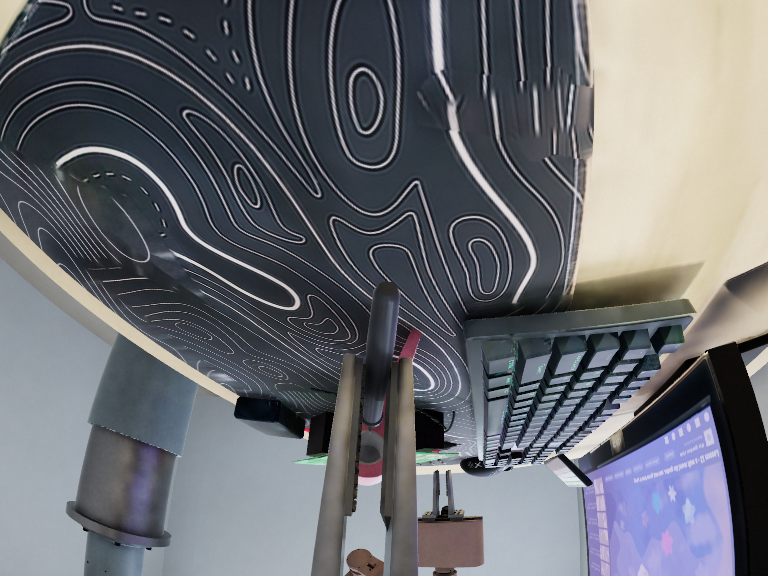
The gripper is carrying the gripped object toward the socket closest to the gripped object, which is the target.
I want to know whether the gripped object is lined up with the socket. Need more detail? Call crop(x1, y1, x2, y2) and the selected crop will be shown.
crop(320, 400, 420, 500)
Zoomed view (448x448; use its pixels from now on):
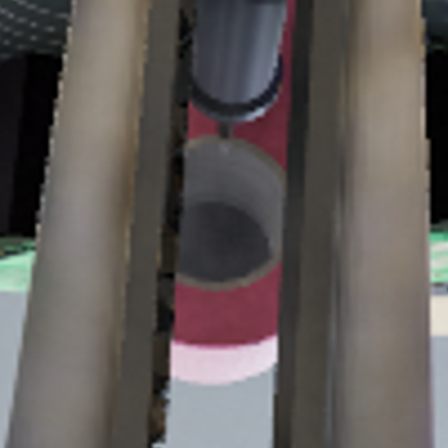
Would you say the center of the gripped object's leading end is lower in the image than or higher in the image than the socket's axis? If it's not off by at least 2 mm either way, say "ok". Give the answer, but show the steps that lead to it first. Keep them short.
Leading end at (224, 137), socket at (215, 212)
Gap along the axis ≈ 1.3 mm
Pushed straight in, it lands at (223, 140)
Its miss has a component of 72.5 px up in the image
Scale that way ≈ 8.88 px/mm
Offset = 72.5 / 8.88 = 8.2 mm
So: higher
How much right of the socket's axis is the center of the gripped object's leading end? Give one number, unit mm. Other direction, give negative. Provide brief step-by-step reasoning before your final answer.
Leading end at (224, 137), socket at (215, 212)
Gap along the axis ≈ 1.3 mm
Pushed straight in, it lands at (223, 140)
Its miss has a component of 7.2 px right
Scale that way ≈ 9.35 px/mm
Offset = 7.2 / 9.35 = 0.8 mm
So: 0.8
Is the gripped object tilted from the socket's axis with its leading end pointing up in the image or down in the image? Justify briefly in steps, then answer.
Leading end at (224, 137)
30 mm back along its center line: (237, 28)
If it were straight, that would be at (230, 64)
The difference has a component of 37.2 px up in the image
At about 10.46 px/mm, that's 37.2 / 10.46 = 3.6 mm
Its back end leans asin(3.6 / 30) = 7° that way, so its leading end points down in the image
So: down
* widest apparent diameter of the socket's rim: 146 px
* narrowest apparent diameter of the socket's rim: 137 px
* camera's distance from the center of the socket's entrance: 17.1 cm
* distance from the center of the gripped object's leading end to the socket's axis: 8.2 mm
